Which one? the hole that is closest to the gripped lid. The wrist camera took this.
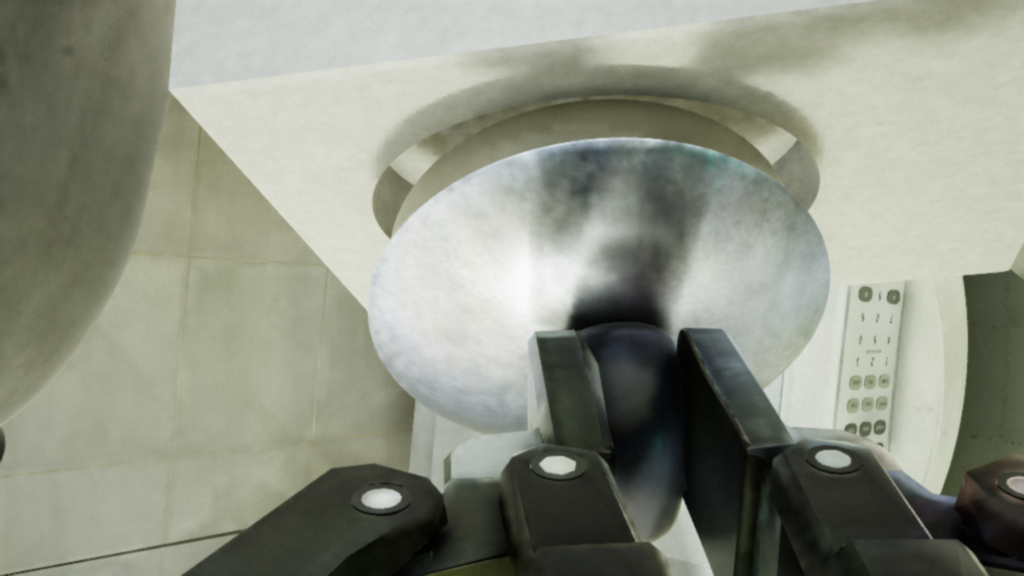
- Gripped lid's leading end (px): (591, 256)
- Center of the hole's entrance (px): (593, 207)
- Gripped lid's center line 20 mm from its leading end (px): (603, 348)
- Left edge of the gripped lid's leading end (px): (391, 275)
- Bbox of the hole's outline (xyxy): [372, 95, 819, 286]
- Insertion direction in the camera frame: [-0.03, -0.93, 0.36]
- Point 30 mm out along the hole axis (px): (602, 367)
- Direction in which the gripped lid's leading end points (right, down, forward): [-0.05, -0.74, 0.67]
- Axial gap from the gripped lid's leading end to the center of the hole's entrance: 13.3 mm
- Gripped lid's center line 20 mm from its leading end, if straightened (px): (597, 370)
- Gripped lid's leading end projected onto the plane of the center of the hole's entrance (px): (587, 185)
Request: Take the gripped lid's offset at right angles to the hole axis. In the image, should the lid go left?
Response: No
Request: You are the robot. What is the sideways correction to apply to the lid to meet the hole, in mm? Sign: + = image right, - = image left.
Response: +1.0 mm
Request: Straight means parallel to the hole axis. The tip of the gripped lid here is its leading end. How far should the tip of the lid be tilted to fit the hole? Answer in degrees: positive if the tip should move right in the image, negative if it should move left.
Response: +3°
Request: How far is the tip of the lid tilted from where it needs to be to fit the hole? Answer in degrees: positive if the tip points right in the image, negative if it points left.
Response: -3°
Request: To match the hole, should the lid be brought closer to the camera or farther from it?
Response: Farther
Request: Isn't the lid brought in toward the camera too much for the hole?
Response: Yes
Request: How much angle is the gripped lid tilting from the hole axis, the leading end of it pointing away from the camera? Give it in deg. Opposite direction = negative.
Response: +21
